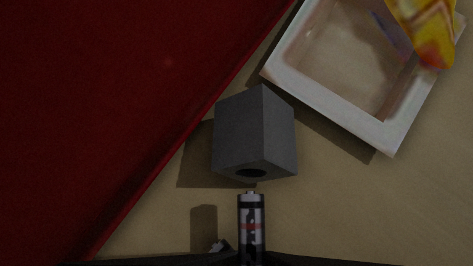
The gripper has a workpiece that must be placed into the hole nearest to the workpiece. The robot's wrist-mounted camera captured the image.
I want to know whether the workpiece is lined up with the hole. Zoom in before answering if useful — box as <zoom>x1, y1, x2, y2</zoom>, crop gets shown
<zoom>170, 116, 320, 266</zoom>
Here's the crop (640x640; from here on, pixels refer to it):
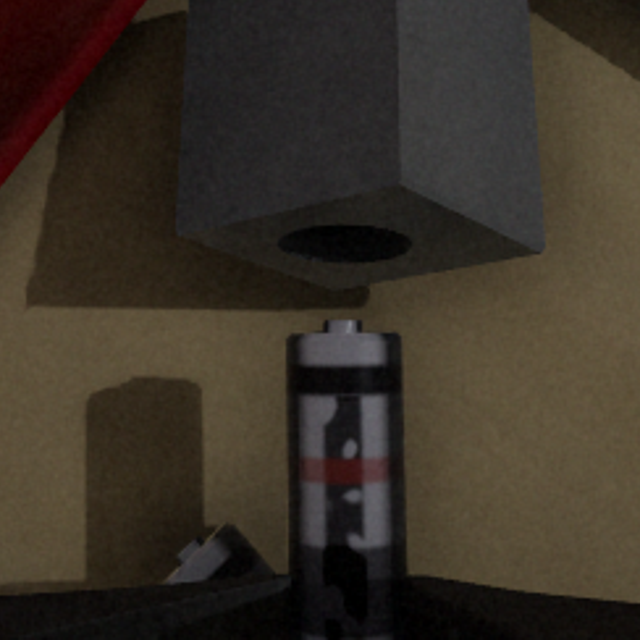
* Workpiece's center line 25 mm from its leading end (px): [348, 621]
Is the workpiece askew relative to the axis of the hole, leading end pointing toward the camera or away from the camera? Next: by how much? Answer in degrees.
Toward, 15.2°
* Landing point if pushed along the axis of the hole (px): [343, 234]
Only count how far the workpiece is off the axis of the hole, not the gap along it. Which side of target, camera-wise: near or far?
Near.
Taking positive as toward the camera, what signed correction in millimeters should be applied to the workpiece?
-3.4 mm
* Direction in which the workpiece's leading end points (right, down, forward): [-0.01, -0.99, 0.16]
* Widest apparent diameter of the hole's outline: 134 px
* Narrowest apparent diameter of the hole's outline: 39 px
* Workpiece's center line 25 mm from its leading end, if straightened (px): [343, 632]
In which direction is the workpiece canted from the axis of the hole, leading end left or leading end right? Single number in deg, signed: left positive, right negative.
1.0
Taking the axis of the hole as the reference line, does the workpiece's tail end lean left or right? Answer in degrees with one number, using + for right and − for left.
1.0
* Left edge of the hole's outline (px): [276, 244]
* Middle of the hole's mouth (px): [344, 245]
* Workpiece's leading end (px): [343, 320]
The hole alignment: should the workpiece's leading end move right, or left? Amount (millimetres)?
Right, 0.2 mm
